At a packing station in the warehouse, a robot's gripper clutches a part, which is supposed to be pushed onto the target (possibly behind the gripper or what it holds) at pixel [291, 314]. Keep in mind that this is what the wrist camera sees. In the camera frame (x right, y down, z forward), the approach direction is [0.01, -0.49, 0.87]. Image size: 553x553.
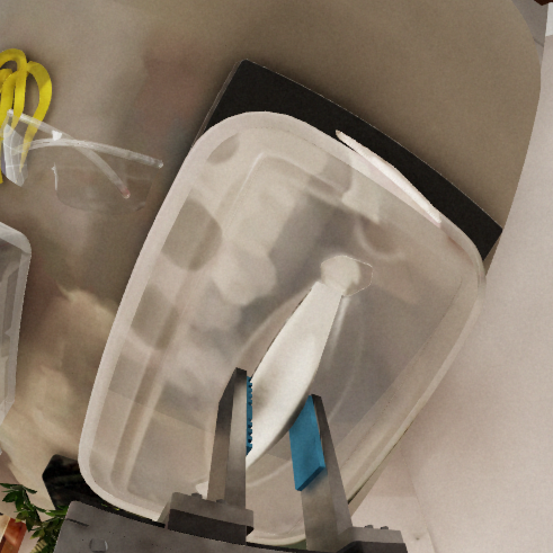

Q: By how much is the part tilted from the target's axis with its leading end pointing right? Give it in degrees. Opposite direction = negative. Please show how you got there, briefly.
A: Leading end at (275, 386)
10 mm back along its center line: (278, 396)
If it were straight, that would be at (276, 398)
The difference has a component of 2.8 px right
At about 1.89 px/mm, that's 2.8 / 1.89 = 1.5 mm
Its back end leans asin(1.5 / 10) = 9° that way, so its leading end points left
Answer: -9
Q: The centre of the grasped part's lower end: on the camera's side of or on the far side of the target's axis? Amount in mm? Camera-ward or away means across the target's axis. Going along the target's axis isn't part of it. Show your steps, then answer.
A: Leading end at (275, 386), target at (291, 314)
Gap along the axis ≈ 61.2 mm
Pushed straight on, it lands at (274, 333)
Its miss has a component of 17.6 px away from the camera
Scale that way ≈ 1.28 px/mm
Offset = 17.6 / 1.28 = 13.8 mm
Answer: 13.8 mm to the far side
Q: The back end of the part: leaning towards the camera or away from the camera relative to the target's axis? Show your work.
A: Leading end at (275, 386)
10 mm back along its center line: (278, 396)
If it were straight, that would be at (276, 398)
The difference has a component of 1.8 px towards the camera
At about 1.45 px/mm, that's 1.8 / 1.45 = 1.2 mm
Its back end leans asin(1.2 / 10) = 7° that way, so its leading end points away from the camera
Answer: Towards
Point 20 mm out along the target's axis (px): (292, 328)
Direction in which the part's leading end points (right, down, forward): [-0.13, -0.36, 0.93]
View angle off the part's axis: 31 deg
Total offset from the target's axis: 18.2 mm
